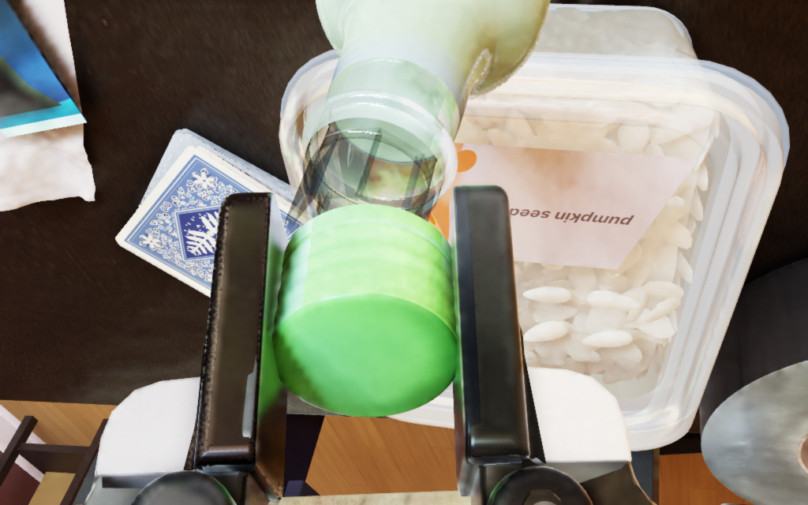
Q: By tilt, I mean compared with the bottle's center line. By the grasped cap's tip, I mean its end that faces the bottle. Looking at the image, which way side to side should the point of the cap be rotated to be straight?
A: Right

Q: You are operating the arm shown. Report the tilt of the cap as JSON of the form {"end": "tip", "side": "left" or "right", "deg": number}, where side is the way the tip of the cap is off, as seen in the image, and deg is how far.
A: {"end": "tip", "side": "left", "deg": 9}

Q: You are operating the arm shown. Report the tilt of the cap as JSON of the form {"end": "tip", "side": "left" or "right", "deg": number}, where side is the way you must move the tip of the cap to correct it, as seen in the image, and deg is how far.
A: {"end": "tip", "side": "right", "deg": 9}

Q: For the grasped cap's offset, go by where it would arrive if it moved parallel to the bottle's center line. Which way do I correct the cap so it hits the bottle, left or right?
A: left

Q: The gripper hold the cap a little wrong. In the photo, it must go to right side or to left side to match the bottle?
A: Left side

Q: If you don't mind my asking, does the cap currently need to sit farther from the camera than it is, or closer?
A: closer

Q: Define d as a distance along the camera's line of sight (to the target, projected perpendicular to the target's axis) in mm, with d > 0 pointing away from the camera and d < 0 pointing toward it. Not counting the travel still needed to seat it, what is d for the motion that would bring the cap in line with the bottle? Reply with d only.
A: -2.4

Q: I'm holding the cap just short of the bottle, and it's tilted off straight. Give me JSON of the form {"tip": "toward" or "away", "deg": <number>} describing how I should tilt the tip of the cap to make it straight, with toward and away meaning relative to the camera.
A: {"tip": "toward", "deg": 10}

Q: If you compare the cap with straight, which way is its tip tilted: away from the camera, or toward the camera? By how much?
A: Away from the camera, 10 degrees

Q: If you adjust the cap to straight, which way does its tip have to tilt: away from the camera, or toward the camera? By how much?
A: Toward the camera, 10 degrees
